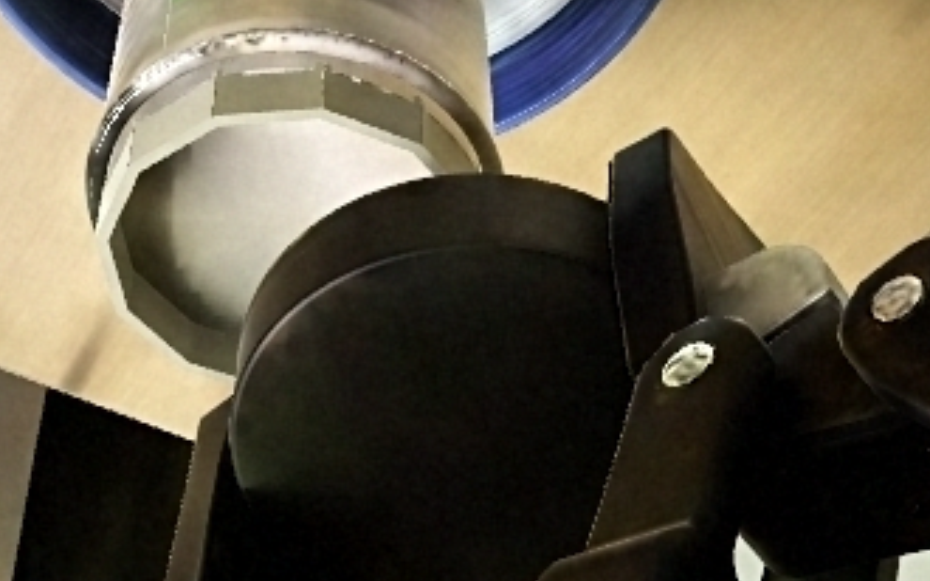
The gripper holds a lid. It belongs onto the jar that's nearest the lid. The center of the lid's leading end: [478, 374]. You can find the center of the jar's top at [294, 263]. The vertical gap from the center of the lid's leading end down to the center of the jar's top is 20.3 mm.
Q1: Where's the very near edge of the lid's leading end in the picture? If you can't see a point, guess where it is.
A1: [487, 170]
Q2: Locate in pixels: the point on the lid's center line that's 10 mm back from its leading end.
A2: [480, 435]
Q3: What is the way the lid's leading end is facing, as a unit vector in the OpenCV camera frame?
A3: [-0.05, -0.61, 0.79]
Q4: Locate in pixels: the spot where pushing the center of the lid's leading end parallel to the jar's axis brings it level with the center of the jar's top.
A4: [471, 245]
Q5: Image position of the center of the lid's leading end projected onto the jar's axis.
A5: [288, 393]
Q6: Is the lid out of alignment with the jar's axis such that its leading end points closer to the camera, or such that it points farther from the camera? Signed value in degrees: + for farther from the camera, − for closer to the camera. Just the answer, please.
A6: 8
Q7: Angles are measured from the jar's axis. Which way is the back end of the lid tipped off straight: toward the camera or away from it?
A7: The back end is tipped toward the camera.
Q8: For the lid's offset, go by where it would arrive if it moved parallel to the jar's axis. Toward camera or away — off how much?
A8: 3 mm toward the camera.
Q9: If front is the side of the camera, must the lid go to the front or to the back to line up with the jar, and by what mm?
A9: To the back, 3 mm.
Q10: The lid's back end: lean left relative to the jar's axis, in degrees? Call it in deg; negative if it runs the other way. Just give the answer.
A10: 2
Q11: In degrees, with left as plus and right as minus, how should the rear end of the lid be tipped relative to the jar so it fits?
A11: -2°
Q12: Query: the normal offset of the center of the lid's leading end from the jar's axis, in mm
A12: 20 mm
